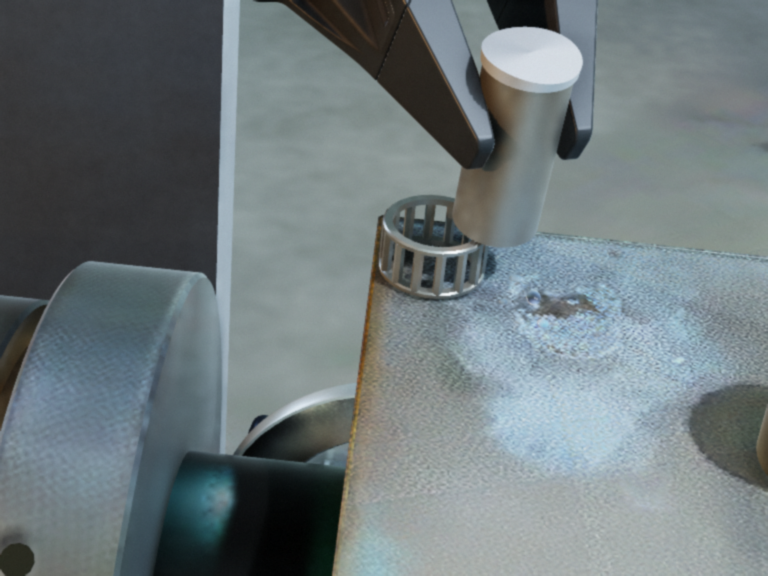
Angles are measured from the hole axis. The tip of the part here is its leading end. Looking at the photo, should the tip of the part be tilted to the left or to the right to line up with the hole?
To the right.

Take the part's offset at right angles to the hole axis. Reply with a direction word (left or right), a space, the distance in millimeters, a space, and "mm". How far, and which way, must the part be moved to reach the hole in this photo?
left 13.0 mm

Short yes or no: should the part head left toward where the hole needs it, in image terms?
Yes

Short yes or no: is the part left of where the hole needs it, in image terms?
No

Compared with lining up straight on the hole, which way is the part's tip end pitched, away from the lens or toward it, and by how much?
Away from the lens, 6°

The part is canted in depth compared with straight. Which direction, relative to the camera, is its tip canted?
Away from the camera

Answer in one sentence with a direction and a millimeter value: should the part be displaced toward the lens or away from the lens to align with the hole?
It should be displaced 1.7 mm toward the lens.

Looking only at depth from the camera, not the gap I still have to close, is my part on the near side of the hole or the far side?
It's on the far side.
